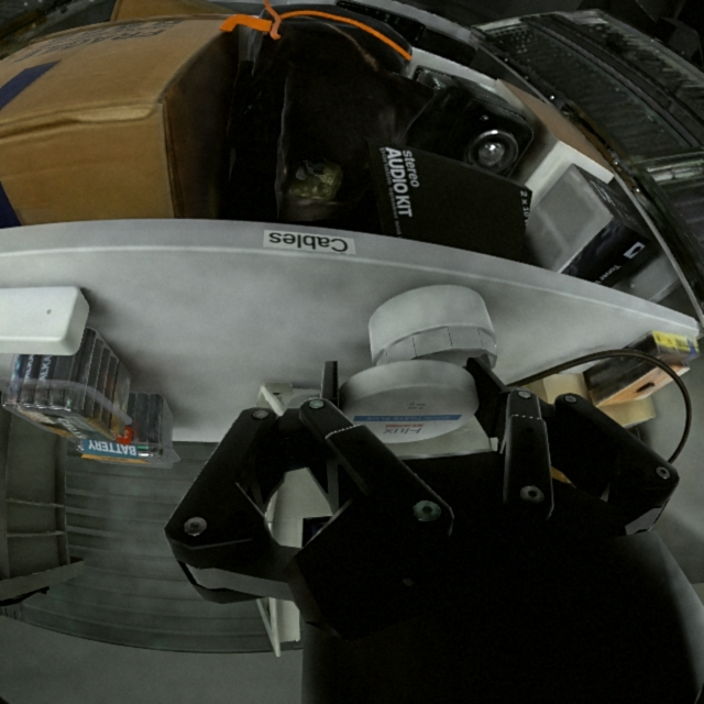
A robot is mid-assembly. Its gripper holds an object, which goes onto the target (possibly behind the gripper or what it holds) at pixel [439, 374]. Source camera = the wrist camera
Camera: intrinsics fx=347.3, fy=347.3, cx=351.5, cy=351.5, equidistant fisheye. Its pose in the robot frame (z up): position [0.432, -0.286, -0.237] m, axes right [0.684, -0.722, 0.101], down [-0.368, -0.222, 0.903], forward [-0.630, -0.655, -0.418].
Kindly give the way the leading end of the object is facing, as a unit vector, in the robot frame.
[-0.06, -0.15, -0.99]
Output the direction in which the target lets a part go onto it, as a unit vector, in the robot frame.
[0.00, 0.00, -1.00]
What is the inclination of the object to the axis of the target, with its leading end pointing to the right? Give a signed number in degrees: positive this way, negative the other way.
1
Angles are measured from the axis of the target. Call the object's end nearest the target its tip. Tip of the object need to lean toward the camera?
Yes
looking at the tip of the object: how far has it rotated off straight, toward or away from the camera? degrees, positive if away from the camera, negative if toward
+9°
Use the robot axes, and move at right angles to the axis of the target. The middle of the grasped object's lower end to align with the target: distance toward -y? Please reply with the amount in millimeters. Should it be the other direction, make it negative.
12.3
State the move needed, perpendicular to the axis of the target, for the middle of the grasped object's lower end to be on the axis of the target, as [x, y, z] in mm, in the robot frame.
[12.8, -12.3, 0.0]
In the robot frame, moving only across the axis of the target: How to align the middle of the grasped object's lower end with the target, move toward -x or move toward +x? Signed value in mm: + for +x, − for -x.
12.8
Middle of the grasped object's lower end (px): (405, 395)
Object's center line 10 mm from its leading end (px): (407, 415)
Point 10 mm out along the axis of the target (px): (443, 394)
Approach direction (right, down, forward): [-0.10, -0.90, 0.42]
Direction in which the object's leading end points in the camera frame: [-0.04, -0.83, 0.55]
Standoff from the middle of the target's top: 7.8 mm
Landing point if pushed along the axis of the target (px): (402, 379)
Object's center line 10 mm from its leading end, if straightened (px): (408, 416)
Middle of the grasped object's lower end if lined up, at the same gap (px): (442, 390)
